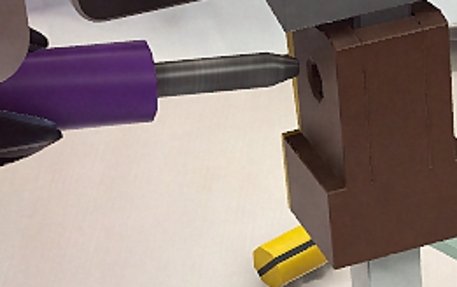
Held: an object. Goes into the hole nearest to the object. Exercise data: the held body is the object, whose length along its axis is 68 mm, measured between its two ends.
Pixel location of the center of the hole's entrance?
(315, 79)

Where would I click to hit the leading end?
(297, 66)

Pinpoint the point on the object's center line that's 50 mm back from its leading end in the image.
(48, 90)

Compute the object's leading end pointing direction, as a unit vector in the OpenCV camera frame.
[0.96, -0.12, 0.27]

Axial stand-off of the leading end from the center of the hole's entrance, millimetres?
3 mm

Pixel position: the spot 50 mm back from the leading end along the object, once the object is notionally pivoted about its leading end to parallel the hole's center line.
(56, 125)

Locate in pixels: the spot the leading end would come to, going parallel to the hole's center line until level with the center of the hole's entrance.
(310, 63)

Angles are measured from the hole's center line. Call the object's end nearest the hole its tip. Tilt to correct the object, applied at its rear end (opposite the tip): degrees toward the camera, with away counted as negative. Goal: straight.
2°

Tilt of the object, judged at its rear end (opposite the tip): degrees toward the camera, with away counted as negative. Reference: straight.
-2°

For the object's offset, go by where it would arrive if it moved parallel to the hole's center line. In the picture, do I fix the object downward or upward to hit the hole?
Fix it downward in the picture.

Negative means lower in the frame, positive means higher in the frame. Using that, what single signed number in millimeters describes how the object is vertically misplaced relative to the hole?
+3 mm

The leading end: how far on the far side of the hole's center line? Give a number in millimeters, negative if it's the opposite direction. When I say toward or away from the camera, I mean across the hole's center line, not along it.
1

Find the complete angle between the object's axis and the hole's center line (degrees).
8°
